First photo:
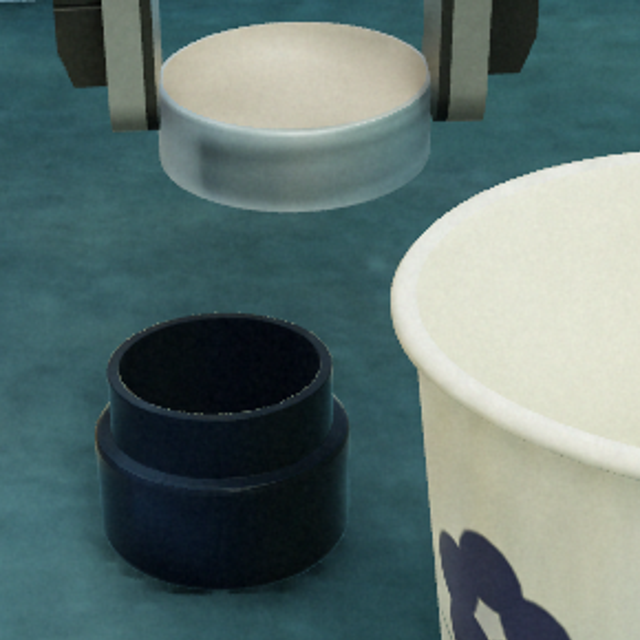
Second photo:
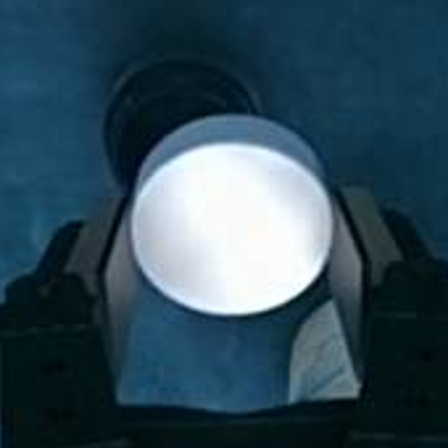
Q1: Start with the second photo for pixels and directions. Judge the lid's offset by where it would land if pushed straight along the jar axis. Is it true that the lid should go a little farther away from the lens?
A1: Yes
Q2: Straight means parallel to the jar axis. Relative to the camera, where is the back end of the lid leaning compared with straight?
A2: Away from the camera
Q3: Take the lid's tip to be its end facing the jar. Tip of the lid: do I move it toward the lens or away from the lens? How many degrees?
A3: Away from the lens, 4°
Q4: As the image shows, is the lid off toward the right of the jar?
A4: Yes
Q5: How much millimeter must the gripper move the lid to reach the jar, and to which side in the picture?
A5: 12 mm to the left
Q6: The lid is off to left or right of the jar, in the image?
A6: Right
